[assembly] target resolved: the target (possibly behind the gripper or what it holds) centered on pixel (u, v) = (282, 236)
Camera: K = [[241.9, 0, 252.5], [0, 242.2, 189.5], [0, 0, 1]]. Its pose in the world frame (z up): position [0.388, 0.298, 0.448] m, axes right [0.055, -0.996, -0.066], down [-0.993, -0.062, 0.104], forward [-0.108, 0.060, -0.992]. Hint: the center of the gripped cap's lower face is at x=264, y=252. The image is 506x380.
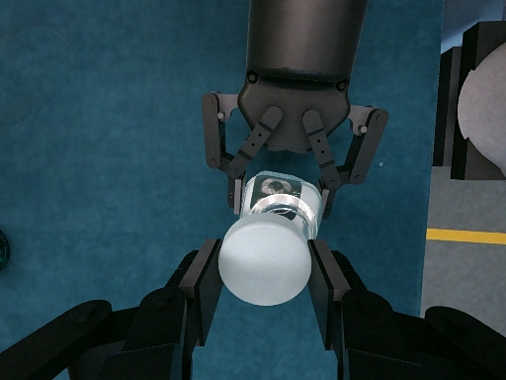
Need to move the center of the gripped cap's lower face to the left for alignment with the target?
No

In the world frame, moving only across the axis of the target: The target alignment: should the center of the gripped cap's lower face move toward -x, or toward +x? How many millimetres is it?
+x, 0.6 mm

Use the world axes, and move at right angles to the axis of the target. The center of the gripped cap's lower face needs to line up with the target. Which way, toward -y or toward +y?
-y

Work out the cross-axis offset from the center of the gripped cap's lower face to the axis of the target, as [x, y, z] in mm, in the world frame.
[0.6, -9.2, 0.0]

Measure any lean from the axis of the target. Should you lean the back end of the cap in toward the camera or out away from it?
toward

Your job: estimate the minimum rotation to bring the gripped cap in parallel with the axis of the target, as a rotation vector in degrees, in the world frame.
[-1, 9, 0]

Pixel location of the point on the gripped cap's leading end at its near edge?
x=261, y=212

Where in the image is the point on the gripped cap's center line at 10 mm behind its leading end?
x=264, y=264

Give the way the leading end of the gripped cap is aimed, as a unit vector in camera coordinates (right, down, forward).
[0.06, -0.25, 0.97]

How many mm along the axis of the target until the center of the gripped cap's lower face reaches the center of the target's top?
26.0 mm

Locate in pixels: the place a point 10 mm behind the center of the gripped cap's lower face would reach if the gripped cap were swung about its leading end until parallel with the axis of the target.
x=264, y=261
